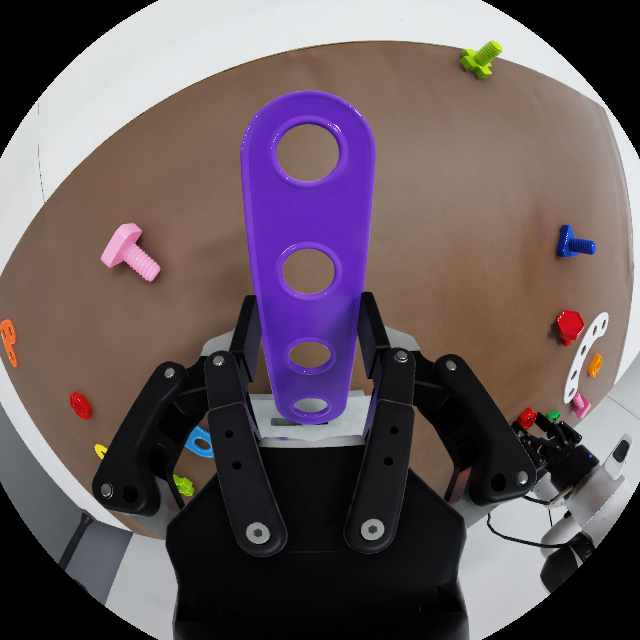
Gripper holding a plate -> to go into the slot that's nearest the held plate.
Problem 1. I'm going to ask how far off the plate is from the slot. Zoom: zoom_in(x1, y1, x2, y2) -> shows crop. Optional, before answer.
zoom_in(180, 220, 450, 490)
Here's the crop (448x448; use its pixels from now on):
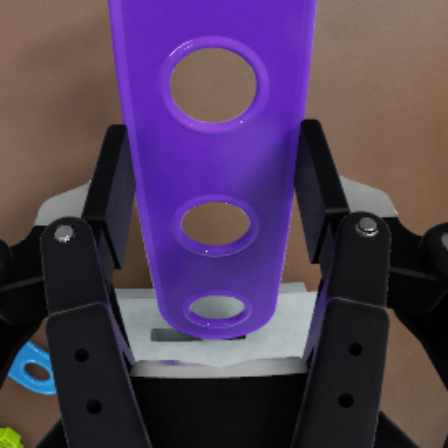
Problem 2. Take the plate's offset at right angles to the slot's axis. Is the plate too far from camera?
No
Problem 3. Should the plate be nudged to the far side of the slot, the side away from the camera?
Yes
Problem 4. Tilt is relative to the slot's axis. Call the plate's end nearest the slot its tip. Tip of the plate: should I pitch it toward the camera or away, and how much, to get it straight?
Away, 4°
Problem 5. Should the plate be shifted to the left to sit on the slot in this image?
Yes
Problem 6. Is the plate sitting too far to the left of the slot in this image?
No
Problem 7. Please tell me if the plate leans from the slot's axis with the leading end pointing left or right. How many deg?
Left, 2 deg
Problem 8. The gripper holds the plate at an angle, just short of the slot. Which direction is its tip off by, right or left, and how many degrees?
Left, 2 degrees
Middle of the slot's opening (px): (198, 334)
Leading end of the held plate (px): (218, 336)
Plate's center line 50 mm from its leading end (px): (216, 274)
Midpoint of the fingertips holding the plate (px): (213, 140)
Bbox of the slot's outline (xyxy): [149, 326, 246, 341]
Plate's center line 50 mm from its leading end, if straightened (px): (213, 282)
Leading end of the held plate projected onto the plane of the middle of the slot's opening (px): (218, 345)
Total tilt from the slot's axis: 5 deg
